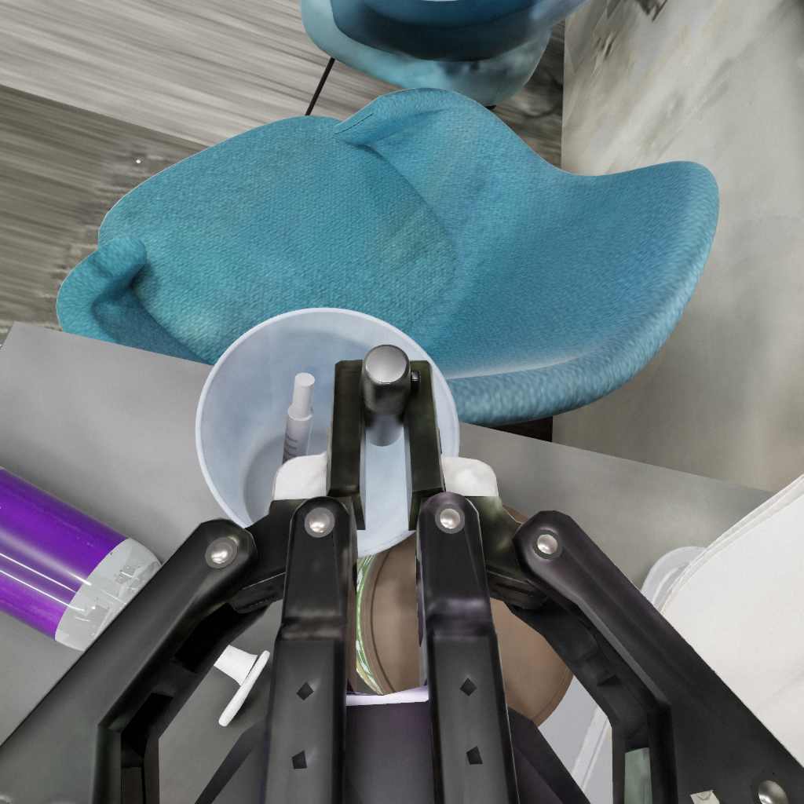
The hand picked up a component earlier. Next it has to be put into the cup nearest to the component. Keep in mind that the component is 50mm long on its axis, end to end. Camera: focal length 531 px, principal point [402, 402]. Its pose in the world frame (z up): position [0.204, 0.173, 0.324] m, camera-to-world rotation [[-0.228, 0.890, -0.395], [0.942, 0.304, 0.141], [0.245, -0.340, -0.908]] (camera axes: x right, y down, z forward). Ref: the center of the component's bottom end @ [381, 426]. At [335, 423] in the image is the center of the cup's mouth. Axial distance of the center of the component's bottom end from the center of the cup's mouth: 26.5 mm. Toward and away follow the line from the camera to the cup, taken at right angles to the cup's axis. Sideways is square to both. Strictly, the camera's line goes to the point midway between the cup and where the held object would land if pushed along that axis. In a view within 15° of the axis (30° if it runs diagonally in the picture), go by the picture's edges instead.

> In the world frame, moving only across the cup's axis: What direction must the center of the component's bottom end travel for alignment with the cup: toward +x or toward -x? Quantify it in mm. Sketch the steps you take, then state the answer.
Move to the right ≈ -13.3 mm, along [0.22, 0.98, 0.00]
Move away from the viewer ≈ 2.9 mm, along [-0.98, 0.22, 0.00]
x: -13.3 × 0.22 + 2.9 × -0.98 = -5.8 mm
=> -x, 5.8 mm
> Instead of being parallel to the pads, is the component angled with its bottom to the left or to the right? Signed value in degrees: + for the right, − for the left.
-1
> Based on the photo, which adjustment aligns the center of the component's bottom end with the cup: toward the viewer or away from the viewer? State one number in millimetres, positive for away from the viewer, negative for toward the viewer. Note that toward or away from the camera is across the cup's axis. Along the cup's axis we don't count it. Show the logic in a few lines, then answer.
Bottom at [381, 426], cup at [335, 423]
Gap along the axis ≈ 26.5 mm
Pushed straight in, it lands at [365, 449]
Its miss has a component of 8.0 px toward the viewer
Scale that way ≈ 2.79 px/mm
Offset = 8.0 / 2.79 = 2.9 mm
=> 2.9
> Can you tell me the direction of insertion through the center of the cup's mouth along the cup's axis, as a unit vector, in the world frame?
[0.00, 0.00, -1.00]
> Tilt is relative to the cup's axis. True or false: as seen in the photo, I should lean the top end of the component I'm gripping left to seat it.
False
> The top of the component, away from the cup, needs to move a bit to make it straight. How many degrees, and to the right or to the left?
9° to the right
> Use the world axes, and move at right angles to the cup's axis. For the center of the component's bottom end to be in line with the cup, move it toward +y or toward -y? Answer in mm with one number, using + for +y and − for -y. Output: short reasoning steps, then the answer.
Move to the right ≈ -13.3 mm, along [0.22, 0.98, 0.00]
Move away from the viewer ≈ 2.9 mm, along [-0.98, 0.22, 0.00]
y: -13.3 × 0.98 + 2.9 × 0.22 = -12.4 mm
=> -12.4
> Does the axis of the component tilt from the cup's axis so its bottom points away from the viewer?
Yes
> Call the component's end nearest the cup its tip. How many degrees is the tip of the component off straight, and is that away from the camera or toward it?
7°, away from the camera
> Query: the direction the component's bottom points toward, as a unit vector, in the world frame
[-0.09, 0.18, -0.98]
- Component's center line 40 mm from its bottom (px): [385, 379]
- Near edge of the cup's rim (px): [268, 539]
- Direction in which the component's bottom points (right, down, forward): [-0.05, 0.31, 0.95]
